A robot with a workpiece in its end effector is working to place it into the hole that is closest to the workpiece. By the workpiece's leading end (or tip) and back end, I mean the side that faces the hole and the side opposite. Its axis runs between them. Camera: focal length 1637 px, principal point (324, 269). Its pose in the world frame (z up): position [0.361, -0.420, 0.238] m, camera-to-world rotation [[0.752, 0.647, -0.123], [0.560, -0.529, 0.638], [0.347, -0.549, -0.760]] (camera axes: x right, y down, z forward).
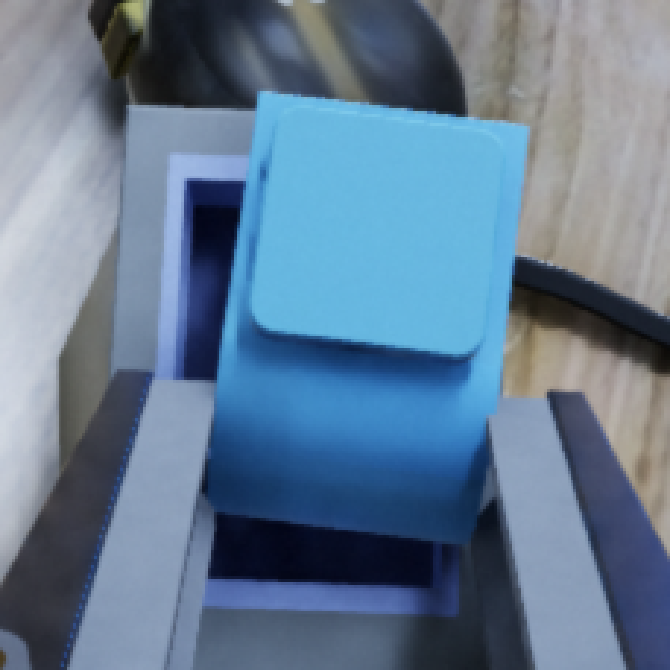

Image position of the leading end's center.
(362, 337)
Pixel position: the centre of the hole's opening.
(310, 378)
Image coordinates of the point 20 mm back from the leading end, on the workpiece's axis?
(368, 305)
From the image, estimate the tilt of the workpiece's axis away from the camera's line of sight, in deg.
10°
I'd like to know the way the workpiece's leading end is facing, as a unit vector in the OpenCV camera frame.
[-0.01, 0.22, 0.98]
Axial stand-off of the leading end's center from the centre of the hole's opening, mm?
Can't tell exactly when looking along the axis: roughly 0 to 19 mm. A side view would settle it.
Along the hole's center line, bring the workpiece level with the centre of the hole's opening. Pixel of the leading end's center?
(362, 338)
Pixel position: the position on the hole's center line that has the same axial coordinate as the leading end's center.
(310, 378)
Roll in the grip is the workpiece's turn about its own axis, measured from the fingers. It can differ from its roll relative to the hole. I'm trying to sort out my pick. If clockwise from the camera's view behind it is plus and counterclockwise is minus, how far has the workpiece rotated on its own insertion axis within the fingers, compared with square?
5°
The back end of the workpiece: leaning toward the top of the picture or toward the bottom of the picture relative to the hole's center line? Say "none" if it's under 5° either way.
none
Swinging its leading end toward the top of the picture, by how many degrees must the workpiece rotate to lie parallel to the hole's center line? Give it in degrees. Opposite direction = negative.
1
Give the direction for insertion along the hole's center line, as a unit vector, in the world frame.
[0.00, 0.52, -0.85]
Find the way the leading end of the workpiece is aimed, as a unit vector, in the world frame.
[0.01, 0.50, -0.87]
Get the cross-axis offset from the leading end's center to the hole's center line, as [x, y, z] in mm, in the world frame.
[-1.5, -6.9, -4.2]
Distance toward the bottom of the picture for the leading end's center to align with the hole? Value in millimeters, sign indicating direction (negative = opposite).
5
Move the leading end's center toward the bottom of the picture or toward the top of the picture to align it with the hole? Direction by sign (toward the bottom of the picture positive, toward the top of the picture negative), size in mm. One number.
5
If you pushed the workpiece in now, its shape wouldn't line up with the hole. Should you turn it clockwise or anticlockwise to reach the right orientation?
Turn it anticlockwise.
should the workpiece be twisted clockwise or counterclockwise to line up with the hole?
counterclockwise
